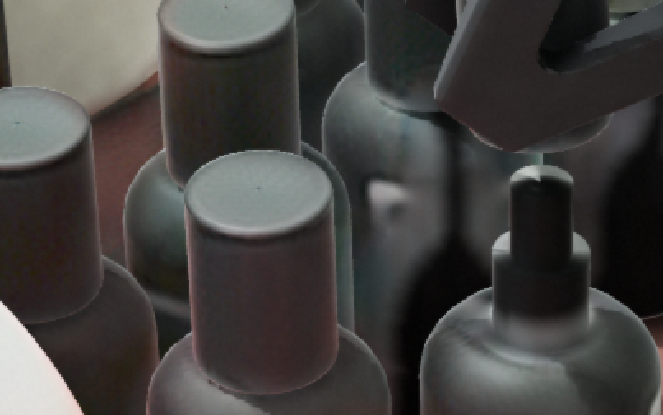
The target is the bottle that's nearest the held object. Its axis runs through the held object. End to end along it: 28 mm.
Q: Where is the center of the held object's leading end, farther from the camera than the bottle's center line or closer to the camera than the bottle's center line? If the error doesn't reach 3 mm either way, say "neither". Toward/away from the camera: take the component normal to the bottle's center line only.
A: neither
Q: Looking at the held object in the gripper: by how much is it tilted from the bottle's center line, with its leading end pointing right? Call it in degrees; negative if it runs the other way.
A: 3
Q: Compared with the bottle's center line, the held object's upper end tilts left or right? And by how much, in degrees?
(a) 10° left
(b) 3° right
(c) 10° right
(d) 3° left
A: d
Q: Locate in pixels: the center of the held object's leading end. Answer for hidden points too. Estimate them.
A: x=539, y=114
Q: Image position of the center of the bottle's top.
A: x=541, y=182
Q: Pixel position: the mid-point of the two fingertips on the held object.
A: x=454, y=75
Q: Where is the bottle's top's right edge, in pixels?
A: x=573, y=182
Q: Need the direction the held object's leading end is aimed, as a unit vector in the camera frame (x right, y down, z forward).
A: [0.08, 0.81, 0.58]
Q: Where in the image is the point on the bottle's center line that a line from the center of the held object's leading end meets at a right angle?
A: x=541, y=113
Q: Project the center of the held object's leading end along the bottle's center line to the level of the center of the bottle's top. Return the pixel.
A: x=539, y=183
